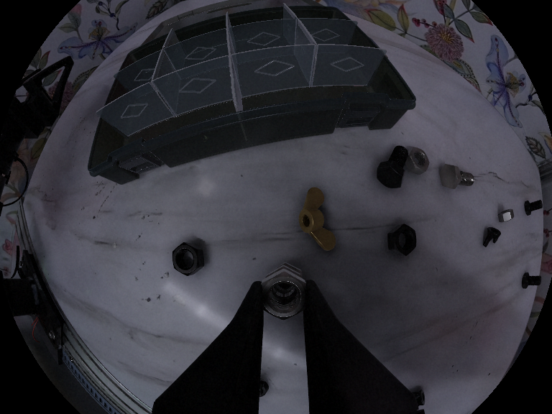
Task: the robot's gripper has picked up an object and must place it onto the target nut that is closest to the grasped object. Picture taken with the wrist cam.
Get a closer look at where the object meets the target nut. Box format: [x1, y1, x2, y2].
[240, 230, 340, 330]
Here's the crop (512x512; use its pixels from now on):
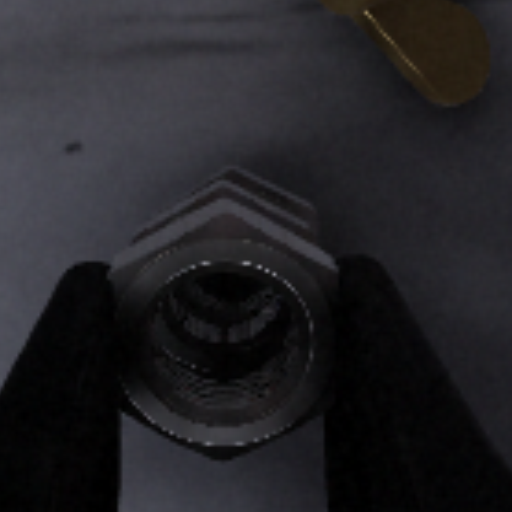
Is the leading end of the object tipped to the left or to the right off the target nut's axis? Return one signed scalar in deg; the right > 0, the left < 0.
-1
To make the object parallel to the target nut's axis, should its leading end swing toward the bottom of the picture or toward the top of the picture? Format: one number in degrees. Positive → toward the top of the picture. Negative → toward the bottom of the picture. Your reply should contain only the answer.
-3
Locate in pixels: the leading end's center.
[222, 314]
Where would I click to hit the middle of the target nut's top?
[223, 289]
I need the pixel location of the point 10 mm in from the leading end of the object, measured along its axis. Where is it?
[224, 339]
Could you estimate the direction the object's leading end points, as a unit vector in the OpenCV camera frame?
[0.02, 0.16, 0.99]
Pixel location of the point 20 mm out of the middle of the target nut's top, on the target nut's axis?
[224, 325]
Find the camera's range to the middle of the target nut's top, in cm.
12.9 cm
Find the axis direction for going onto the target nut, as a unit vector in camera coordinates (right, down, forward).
[0.03, 0.21, 0.98]
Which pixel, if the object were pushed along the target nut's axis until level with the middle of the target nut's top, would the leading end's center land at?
[222, 286]
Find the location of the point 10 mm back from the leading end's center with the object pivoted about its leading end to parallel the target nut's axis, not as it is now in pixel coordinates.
[222, 335]
